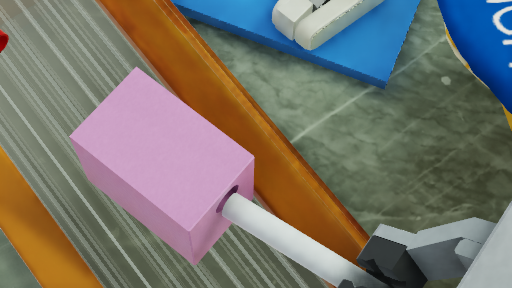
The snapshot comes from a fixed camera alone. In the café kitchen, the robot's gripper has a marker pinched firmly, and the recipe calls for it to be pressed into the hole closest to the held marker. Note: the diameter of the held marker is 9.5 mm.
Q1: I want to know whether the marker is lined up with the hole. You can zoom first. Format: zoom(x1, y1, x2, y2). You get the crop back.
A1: zoom(170, 160, 280, 270)
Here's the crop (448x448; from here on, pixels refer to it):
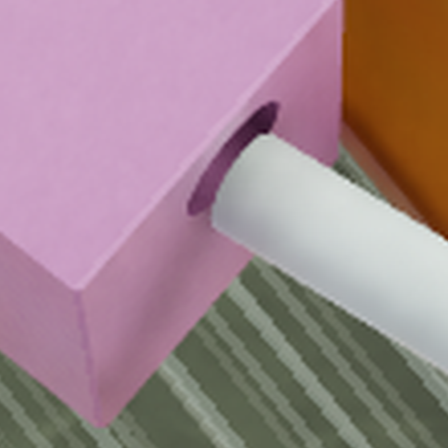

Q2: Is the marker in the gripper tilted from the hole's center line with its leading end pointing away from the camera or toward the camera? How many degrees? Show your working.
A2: If it were straight, the marker would be seen about 78° from end-on
It's seen about 71° from end-on
Its tail end leans 78 - 71 = 7° toward the camera, so its leading end points away from the camera
So: away, 7 degrees

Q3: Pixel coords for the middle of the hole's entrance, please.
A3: (233, 158)

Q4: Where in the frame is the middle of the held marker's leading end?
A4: (243, 181)

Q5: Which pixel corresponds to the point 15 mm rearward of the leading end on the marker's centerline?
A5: (385, 268)

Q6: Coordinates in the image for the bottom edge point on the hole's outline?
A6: (188, 215)

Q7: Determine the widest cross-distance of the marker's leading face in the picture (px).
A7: 109 px

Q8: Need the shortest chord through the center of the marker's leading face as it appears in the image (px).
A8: 36 px

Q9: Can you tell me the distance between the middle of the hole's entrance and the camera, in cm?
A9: 34.1 cm

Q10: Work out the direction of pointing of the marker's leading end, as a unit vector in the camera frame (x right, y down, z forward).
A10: [-0.81, -0.48, 0.33]

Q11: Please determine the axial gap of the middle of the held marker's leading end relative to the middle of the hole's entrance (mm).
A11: 1.7 mm

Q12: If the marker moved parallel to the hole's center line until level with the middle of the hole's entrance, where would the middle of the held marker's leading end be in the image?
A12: (228, 169)

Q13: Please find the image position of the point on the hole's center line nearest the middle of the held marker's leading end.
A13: (248, 170)
